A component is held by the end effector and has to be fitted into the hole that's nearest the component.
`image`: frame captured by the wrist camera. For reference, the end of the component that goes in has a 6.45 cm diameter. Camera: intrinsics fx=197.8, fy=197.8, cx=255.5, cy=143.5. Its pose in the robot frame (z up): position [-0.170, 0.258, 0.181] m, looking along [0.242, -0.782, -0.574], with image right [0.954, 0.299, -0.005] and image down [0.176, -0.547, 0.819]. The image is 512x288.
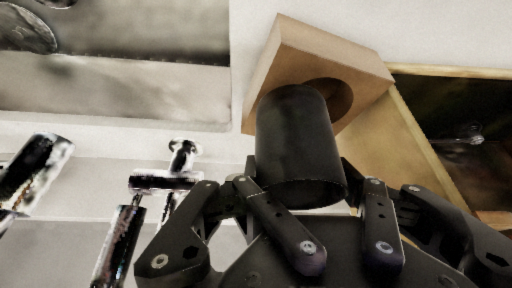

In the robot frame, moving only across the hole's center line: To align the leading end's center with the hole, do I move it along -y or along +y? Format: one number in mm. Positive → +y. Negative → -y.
9.5
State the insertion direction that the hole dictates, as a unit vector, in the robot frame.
[0.00, 0.00, -1.00]
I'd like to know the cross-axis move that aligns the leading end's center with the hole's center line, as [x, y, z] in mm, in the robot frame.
[22.2, 9.5, 0.0]
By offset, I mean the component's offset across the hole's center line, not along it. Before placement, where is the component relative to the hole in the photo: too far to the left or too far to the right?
It's too far to the left.
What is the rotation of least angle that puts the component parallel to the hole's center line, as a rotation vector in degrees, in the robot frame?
[-1, 0, 0]
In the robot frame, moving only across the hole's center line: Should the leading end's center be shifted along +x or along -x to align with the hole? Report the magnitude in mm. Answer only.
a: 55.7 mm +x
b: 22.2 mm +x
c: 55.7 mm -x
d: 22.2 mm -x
b
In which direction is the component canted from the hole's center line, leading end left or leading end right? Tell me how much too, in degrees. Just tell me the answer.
Right, 1°
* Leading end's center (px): (289, 110)
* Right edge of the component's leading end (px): (325, 103)
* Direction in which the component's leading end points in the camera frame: [0.01, -0.83, 0.56]
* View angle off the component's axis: 47°
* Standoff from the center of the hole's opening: 1.9 mm
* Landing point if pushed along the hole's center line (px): (289, 108)
